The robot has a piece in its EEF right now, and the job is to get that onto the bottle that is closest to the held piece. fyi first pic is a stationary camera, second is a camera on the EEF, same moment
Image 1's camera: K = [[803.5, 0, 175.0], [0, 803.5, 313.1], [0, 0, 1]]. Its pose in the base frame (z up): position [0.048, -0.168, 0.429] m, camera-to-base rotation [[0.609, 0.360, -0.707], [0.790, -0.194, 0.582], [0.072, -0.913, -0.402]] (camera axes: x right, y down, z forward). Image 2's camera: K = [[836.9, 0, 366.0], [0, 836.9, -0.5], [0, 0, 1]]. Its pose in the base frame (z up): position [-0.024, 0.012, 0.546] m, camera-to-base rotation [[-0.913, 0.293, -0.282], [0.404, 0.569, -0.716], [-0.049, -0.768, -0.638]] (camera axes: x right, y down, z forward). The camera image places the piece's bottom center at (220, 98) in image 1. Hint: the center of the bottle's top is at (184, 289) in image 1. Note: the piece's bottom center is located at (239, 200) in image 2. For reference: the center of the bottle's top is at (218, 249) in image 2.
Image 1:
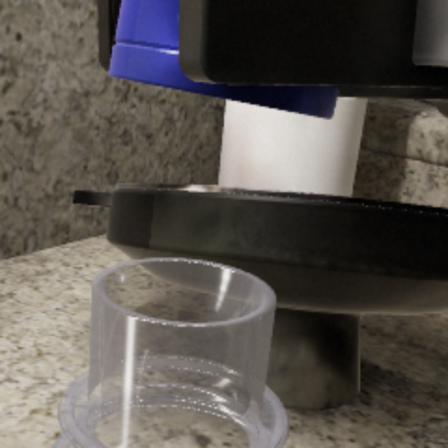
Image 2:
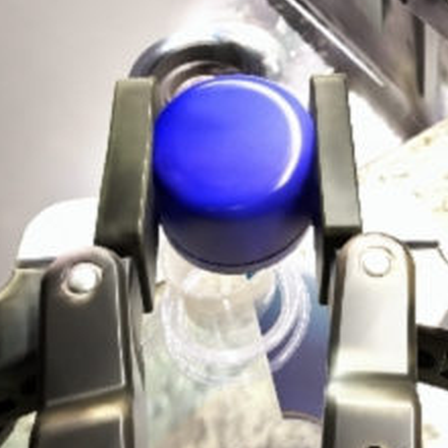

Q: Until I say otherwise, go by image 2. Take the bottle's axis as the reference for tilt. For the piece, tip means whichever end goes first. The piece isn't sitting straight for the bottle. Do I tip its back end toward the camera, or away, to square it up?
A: Away
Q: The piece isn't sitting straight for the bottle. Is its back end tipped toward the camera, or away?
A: Toward
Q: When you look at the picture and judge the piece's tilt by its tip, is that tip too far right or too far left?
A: The tip is too far left.
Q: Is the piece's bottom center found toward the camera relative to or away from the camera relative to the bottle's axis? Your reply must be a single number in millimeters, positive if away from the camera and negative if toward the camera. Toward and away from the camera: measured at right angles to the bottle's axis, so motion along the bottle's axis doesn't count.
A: -8.0
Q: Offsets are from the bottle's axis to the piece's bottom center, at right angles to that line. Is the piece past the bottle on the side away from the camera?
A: No
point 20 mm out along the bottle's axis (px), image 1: (196, 143)
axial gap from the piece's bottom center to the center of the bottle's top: 24.3 mm
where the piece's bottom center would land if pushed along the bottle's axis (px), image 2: (255, 270)
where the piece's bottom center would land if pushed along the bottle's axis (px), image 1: (204, 266)
